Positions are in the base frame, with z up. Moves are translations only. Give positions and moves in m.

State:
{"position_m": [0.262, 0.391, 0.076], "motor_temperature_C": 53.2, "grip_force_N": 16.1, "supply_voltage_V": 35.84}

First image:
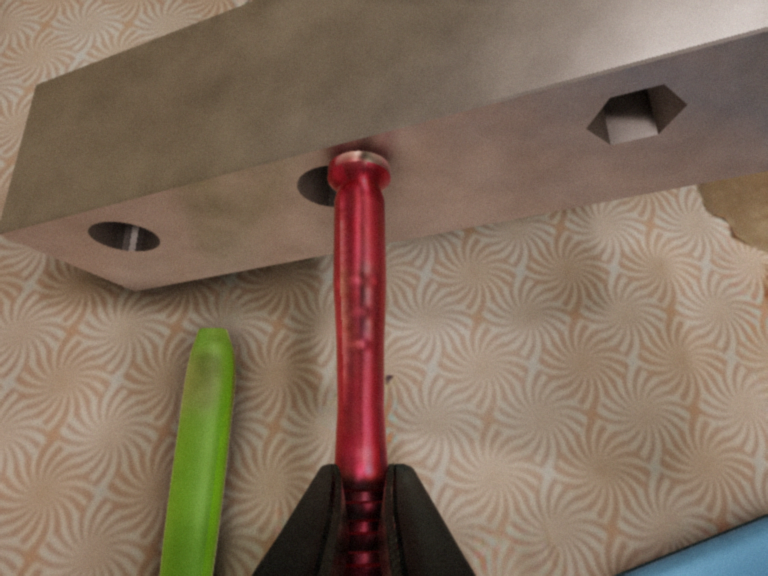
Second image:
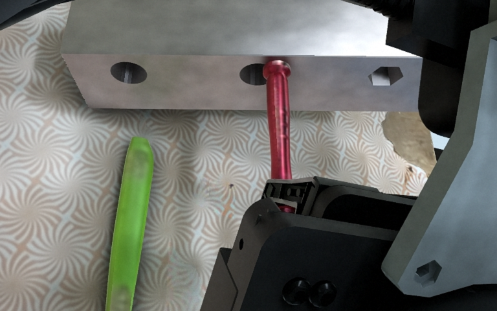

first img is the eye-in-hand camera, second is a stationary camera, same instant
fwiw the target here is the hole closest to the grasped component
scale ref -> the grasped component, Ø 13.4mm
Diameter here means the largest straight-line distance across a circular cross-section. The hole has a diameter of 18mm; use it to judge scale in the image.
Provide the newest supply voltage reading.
35.84 V
